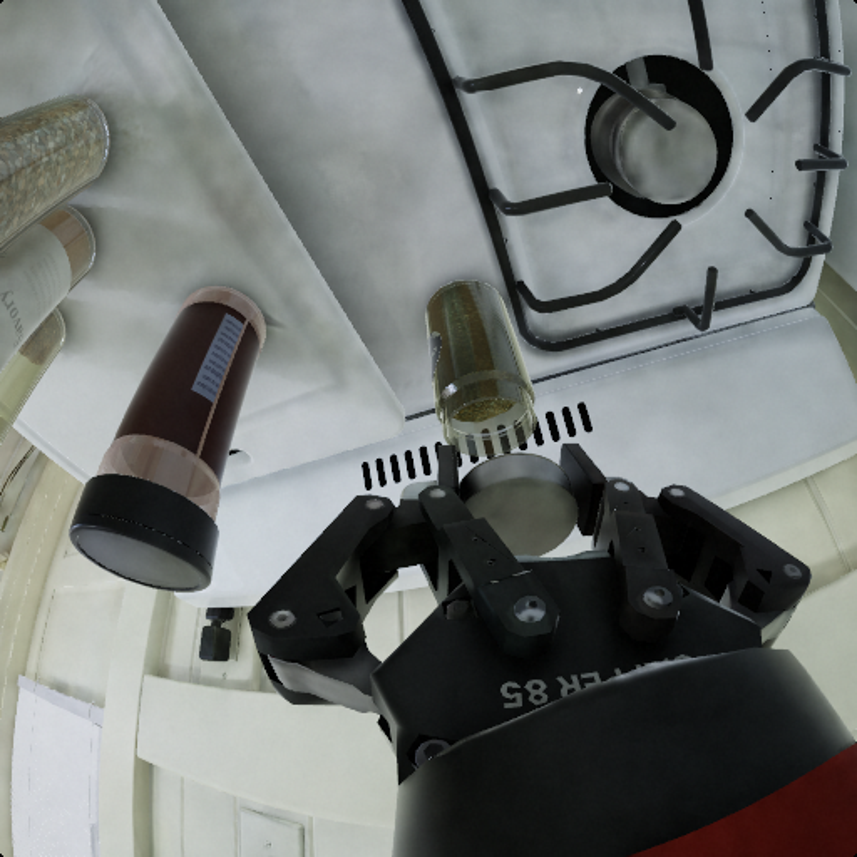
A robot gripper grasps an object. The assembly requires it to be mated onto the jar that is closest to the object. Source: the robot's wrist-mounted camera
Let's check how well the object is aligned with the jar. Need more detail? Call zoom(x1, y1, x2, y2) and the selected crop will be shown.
zoom(380, 350, 630, 600)
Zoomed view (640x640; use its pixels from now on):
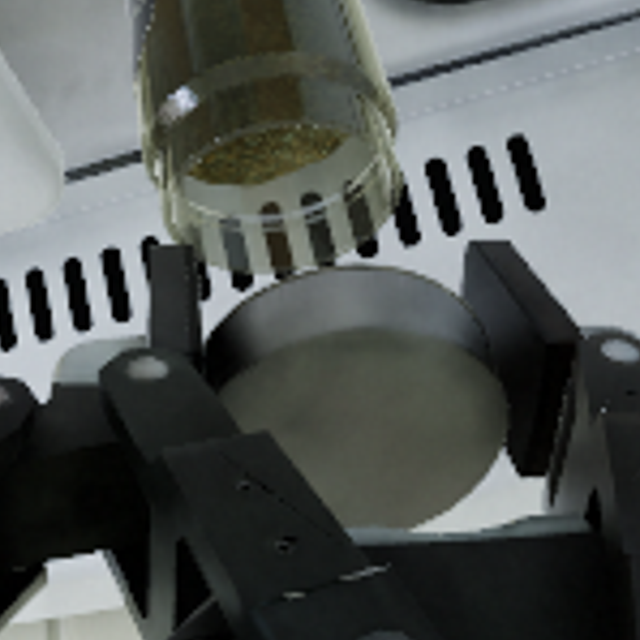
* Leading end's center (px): (342, 383)
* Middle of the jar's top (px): (282, 203)
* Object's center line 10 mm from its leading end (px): (350, 431)
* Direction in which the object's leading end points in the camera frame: [0.03, -0.55, 0.84]
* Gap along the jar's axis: 32.7 mm
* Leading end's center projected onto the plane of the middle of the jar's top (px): (308, 213)
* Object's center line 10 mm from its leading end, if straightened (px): (353, 443)
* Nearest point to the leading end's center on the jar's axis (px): (314, 376)

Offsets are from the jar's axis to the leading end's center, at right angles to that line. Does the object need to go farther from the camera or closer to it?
Closer to the camera, by 3.9 mm.

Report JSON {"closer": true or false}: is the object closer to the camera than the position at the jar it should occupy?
{"closer": false}

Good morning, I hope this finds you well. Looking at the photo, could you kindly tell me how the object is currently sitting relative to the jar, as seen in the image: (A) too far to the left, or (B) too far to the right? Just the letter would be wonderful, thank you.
B

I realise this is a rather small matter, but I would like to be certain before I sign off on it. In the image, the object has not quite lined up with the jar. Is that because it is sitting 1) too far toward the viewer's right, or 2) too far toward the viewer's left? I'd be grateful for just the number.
1

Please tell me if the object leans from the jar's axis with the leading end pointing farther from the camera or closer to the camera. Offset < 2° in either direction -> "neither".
Farther

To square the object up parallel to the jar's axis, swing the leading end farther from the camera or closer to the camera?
Closer
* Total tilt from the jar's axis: 18°
